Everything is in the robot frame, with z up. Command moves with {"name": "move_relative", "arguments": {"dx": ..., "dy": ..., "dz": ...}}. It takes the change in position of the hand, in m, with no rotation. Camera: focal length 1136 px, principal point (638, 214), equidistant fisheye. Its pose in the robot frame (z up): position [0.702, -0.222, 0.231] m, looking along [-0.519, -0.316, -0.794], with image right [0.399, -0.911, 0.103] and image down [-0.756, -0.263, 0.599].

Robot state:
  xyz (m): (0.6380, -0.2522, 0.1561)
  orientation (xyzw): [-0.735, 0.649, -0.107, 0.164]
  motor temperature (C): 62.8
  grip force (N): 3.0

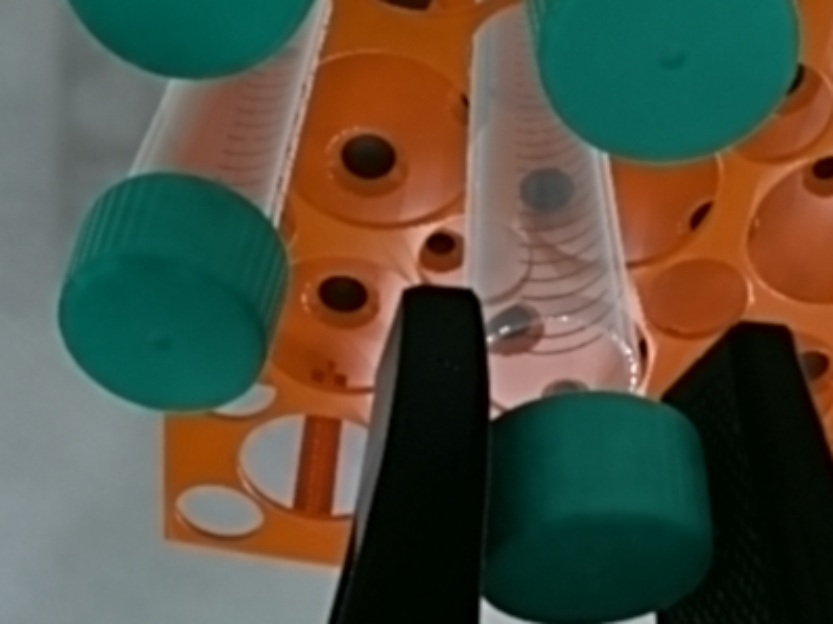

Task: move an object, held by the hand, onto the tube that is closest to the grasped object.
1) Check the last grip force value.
3.0 N
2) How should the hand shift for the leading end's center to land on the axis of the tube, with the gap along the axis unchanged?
{"name": "move_relative", "arguments": {"dx": 0.0005, "dy": 0.0024, "dz": 0.0000}}
